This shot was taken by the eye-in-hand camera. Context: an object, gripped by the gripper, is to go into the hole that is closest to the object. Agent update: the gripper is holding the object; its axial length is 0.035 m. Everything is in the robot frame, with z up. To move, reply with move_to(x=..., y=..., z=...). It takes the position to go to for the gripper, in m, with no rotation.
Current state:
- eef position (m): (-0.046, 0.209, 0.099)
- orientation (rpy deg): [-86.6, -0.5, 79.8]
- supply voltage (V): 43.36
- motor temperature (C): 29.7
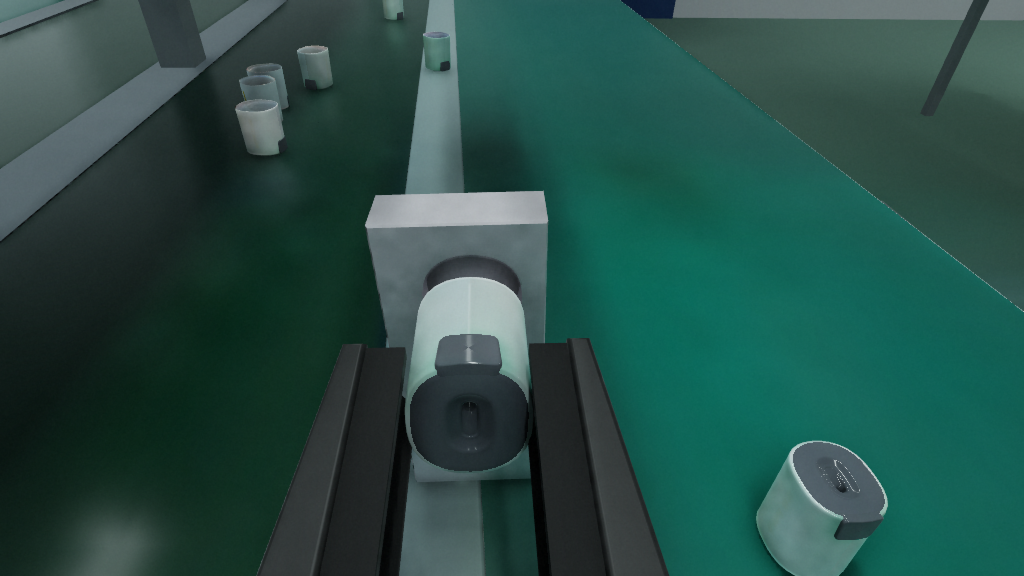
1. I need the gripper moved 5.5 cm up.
move_to(x=-0.046, y=0.209, z=0.154)
